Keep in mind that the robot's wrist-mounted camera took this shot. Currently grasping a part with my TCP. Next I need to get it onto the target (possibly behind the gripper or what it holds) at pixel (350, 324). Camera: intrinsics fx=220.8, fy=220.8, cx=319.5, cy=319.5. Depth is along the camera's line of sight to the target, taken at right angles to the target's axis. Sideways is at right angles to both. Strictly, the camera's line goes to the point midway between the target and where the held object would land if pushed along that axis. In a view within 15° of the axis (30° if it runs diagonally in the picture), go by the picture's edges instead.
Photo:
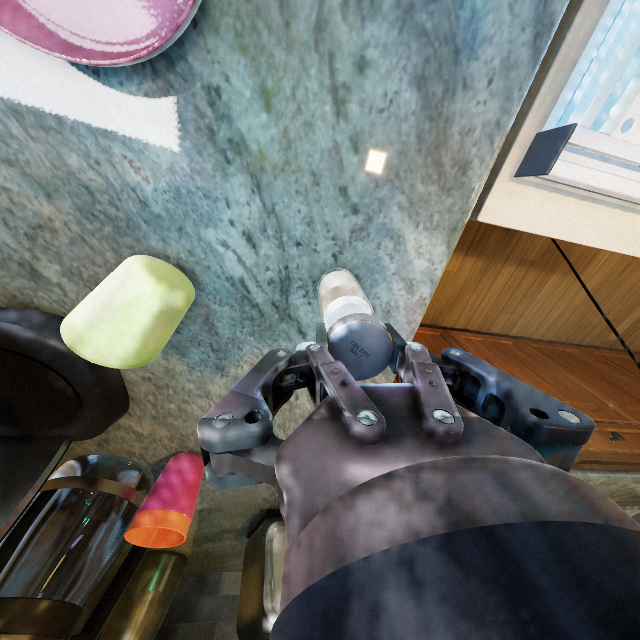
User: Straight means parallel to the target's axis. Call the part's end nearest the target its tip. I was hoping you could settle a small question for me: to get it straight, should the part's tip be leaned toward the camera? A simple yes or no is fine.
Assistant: Yes
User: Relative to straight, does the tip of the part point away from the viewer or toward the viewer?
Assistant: away
